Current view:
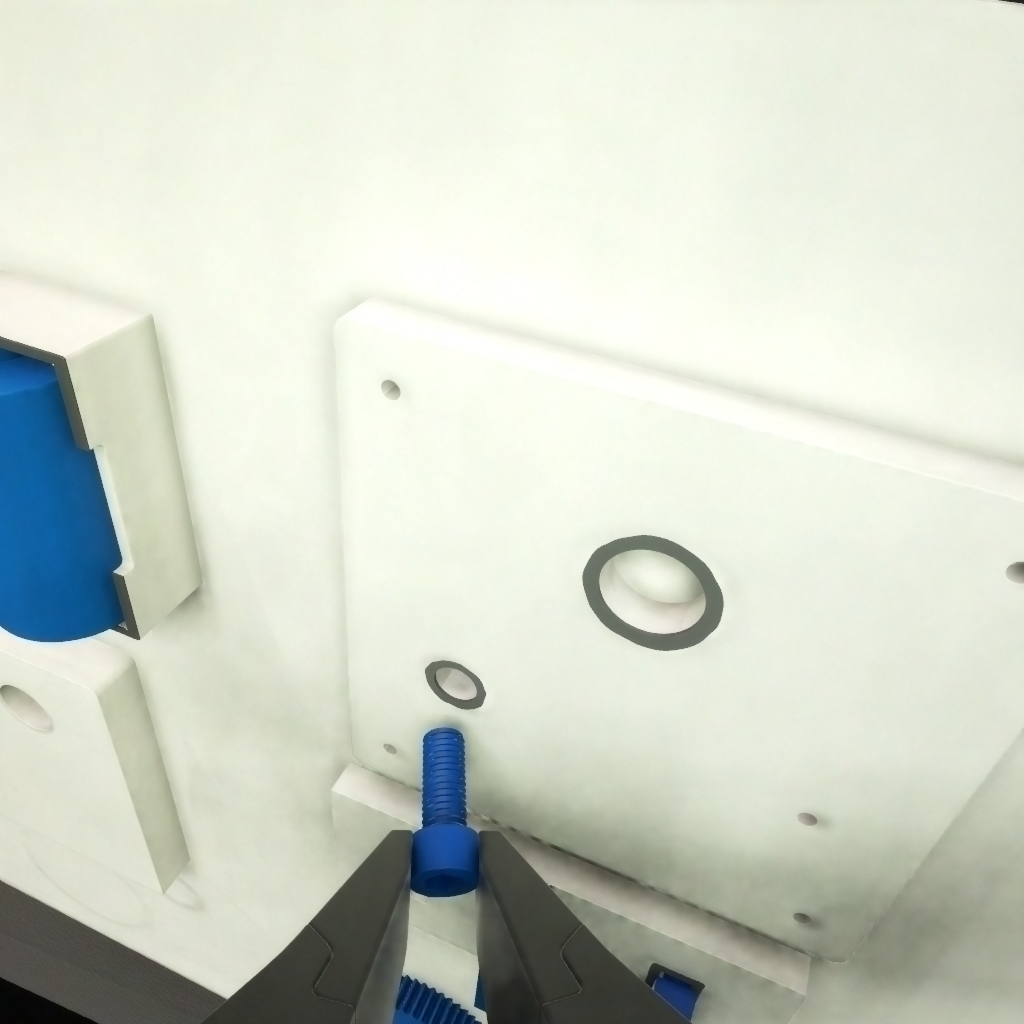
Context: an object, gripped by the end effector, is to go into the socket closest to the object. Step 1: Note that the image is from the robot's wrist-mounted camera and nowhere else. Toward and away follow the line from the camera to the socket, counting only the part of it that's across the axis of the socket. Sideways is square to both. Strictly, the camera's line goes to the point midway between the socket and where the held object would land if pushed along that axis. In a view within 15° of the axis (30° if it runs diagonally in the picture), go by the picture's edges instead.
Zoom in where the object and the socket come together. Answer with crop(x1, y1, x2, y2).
crop(260, 650, 530, 920)
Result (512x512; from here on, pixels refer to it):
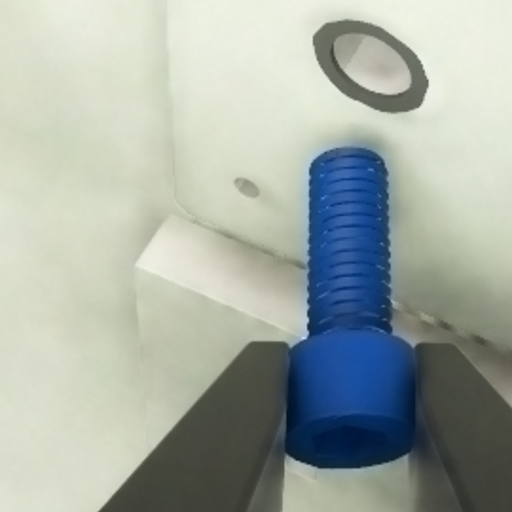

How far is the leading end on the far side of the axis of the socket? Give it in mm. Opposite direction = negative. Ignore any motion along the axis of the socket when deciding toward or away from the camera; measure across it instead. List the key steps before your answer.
Leading end at (348, 167), socket at (370, 66)
Gap along the axis ≈ 5.4 mm
Pushed straight in, it lands at (370, 130)
Its miss has a component of 54.1 px away from the camera
Scale that way ≈ 5.78 px/mm
Offset = 54.1 / 5.78 = 9.4 mm
So: +9.4

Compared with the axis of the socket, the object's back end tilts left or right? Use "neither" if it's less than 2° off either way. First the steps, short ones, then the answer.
Leading end at (348, 167)
20 mm back along its center line: (350, 357)
If it were straight, that would be at (256, 327)
The difference has a component of 96.8 px right
At about 10.65 px/mm, that's 96.8 / 10.65 = 9.1 mm
Its back end leans asin(9.1 / 20) = 27° that way, so its leading end points left
So: right
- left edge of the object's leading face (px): (310, 162)
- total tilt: 27°
